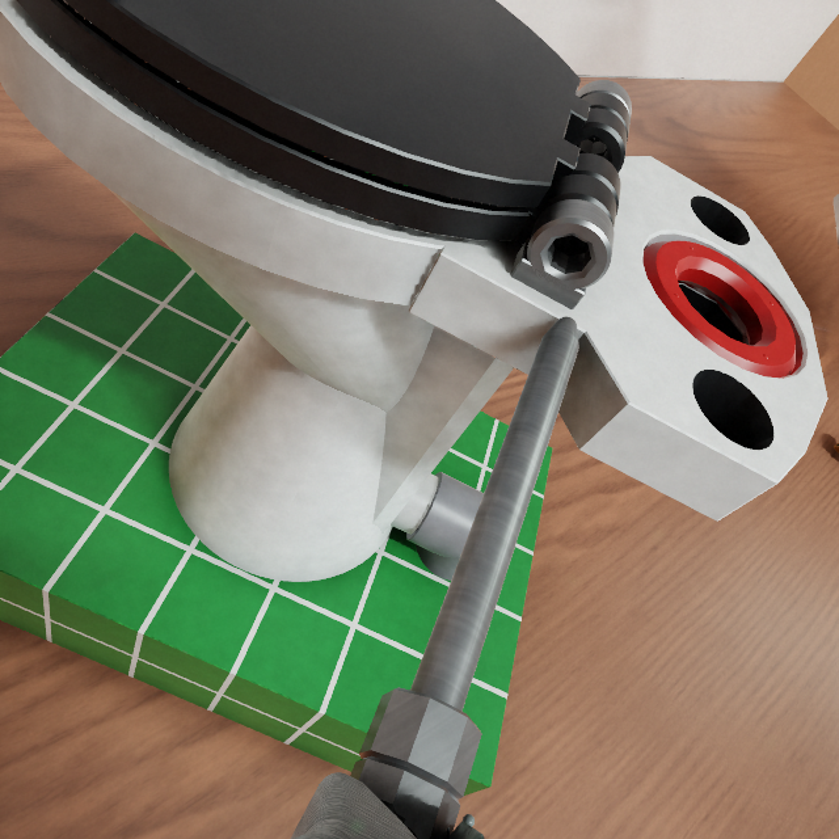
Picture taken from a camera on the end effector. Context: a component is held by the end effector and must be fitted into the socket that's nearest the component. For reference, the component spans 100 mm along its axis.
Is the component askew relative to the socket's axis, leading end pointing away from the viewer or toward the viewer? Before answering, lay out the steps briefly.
If it were straight, the component would be seen about 37° from end-on
It's seen about 42° from end-on
Its rear end leans 42 - 37 = 5° away from the viewer, so its leading end points toward the viewer
Answer: toward
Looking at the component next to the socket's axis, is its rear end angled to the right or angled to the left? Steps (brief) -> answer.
Leading end at (568, 320)
50 mm back along its center line: (475, 588)
If it were straight, that would be at (515, 583)
The difference has a component of 39.3 px to the left
At about 8.63 px/mm, that's 39.3 / 8.63 = 4.6 mm
Its rear end leans asin(4.6 / 50) = 5° that way, so its leading end points to the right
Answer: left
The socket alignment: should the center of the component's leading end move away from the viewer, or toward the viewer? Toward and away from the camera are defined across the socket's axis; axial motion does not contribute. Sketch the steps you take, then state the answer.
Leading end at (568, 320), socket at (589, 157)
Gap along the axis ≈ 38.3 mm
Pushed straight in, it lands at (591, 206)
Its miss has a component of 48.0 px away from the viewer
Scale that way ≈ 4.89 px/mm
Offset = 48.0 / 4.89 = 9.8 mm
Answer: toward
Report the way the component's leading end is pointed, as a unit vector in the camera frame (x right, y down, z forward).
[0.35, -0.73, 0.58]
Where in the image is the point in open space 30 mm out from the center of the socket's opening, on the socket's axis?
(571, 239)
